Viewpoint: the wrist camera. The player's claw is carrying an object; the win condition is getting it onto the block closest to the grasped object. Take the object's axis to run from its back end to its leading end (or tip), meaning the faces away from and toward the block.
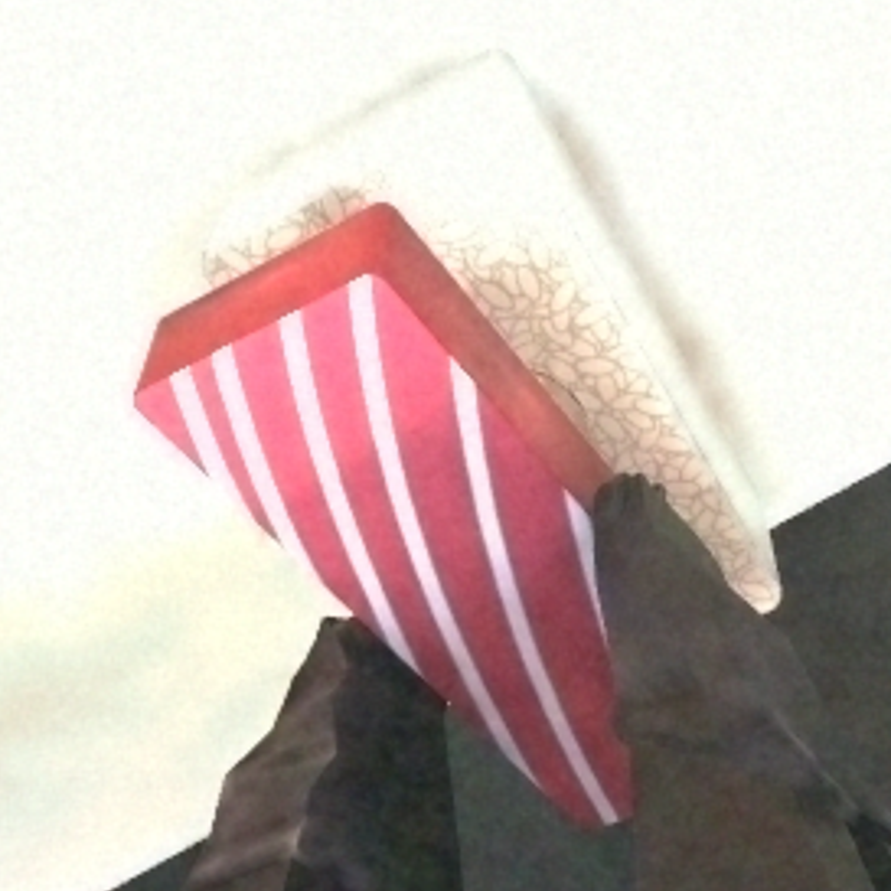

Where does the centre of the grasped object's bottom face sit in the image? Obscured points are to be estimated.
(501, 516)
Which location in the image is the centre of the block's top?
(506, 443)
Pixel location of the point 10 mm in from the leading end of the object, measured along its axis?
(499, 593)
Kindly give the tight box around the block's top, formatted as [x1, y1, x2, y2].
[185, 98, 793, 721]
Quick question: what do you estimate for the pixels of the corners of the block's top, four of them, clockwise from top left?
(185, 261), (495, 98), (793, 606), (514, 721)
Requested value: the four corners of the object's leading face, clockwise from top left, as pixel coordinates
(150, 320), (387, 192), (786, 676), (583, 750)
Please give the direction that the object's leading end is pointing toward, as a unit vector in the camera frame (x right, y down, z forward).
[0.01, -0.61, 0.79]
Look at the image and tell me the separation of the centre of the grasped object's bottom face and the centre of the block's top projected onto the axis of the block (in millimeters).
13.9 mm
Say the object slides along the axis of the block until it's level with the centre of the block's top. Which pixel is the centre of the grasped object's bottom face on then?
(506, 444)
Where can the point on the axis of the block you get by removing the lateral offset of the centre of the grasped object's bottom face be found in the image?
(501, 515)
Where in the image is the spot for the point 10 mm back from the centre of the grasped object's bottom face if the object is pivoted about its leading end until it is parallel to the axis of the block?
(497, 577)
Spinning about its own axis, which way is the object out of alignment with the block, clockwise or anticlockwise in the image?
It's out anticlockwise.
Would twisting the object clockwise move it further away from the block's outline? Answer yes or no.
No
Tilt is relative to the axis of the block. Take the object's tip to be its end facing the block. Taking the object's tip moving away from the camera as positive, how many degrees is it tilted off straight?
-12°
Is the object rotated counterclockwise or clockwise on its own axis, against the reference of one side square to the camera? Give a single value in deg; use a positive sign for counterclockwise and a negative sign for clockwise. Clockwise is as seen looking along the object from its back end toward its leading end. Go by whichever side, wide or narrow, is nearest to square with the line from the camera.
34
